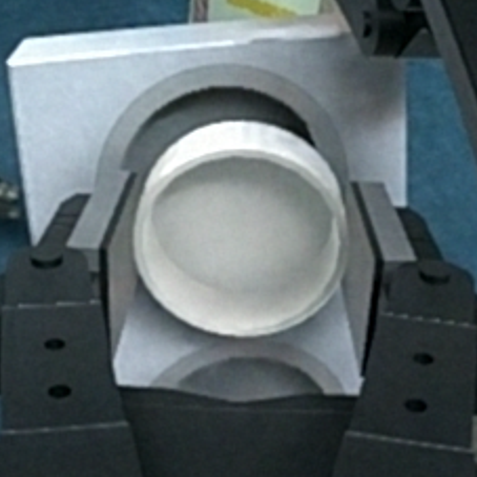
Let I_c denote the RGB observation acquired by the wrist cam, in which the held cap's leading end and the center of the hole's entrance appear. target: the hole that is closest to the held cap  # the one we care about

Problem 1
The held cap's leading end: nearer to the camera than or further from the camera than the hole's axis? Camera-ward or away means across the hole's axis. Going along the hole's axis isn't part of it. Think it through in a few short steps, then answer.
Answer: Leading end at (242,211), hole at (224,189)
Gap along the axis ≈ 5.9 mm
Pushed straight in, it lands at (238,201)
Its miss has a component of 16.2 px further from the camera
Scale that way ≈ 4.44 px/mm
Offset = 16.2 / 4.44 = 3.6 mm
Answer: Further

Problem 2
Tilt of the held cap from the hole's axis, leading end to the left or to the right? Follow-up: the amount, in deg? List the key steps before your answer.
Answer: Leading end at (242,211)
10 mm back along its center line: (241,234)
If it were straight, that would be at (249,230)
The difference has a component of 9.2 px to the left
At about 5.19 px/mm, that's 9.2 / 5.19 = 1.8 mm
Its back end leans asin(1.8 / 10) = 10° that way, so its leading end points to the right
Answer: 10 deg right

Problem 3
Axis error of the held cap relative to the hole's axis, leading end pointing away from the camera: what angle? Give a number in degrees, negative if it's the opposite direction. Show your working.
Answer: Leading end at (242,211)
10 mm back along its center line: (241,234)
If it were straight, that would be at (249,230)
The difference has a component of 1.3 px further from the camera
At about 4.73 px/mm, that's 1.3 / 4.73 = 0.3 mm
Its back end leans asin(0.3 / 10) = 2° that way, so its leading end points nearer to the camera
Answer: -2

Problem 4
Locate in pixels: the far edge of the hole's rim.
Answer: (256,279)

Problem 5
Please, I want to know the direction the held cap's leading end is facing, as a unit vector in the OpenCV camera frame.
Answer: [0.03, -0.32, 0.95]

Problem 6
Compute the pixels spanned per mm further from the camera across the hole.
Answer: 4.5
